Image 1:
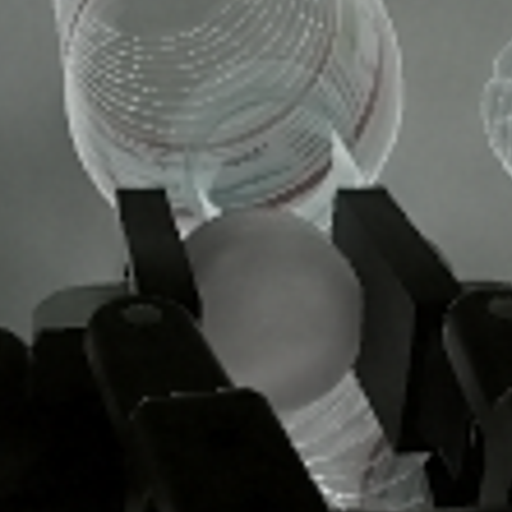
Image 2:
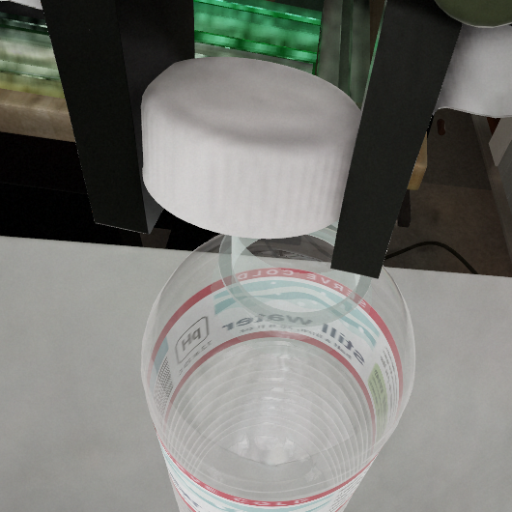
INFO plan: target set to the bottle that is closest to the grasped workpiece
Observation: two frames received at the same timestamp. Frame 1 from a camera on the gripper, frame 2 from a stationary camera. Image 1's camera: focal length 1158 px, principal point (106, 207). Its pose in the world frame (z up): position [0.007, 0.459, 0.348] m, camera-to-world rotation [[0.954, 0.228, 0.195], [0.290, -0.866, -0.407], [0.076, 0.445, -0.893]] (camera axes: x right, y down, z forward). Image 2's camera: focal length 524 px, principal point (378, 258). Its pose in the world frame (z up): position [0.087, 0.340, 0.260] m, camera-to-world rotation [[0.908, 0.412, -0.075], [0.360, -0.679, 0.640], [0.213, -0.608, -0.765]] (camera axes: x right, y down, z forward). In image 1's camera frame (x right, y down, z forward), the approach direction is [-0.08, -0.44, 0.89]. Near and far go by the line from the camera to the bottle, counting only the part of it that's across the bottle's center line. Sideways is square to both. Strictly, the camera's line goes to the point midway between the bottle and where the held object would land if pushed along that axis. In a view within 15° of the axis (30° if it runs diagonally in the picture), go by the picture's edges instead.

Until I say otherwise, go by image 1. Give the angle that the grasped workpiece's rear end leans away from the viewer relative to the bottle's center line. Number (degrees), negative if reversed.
-11
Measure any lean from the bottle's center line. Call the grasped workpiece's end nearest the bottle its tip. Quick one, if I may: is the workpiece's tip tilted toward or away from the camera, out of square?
Away
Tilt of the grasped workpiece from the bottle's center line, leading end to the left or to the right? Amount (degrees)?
Left, 5°
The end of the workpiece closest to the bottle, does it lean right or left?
It leans left.
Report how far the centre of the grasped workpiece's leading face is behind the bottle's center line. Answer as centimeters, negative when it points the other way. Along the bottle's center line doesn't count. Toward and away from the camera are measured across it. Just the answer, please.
0.44
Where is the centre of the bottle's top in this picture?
(270, 172)
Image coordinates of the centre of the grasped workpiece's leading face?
(253, 300)
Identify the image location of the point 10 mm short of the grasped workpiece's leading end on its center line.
(268, 324)
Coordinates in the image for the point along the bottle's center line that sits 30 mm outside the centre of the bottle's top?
(315, 264)
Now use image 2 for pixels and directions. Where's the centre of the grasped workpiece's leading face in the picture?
(253, 175)
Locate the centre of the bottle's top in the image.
(298, 256)
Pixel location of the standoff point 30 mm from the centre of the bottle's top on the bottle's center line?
(319, 126)
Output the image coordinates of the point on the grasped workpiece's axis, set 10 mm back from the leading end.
(259, 106)
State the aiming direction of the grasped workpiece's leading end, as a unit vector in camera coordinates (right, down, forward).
[-0.22, 0.76, 0.61]
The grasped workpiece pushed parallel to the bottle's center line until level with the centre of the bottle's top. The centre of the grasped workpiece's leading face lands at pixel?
(249, 283)
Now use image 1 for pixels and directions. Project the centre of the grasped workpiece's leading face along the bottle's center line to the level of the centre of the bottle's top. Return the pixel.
(223, 218)
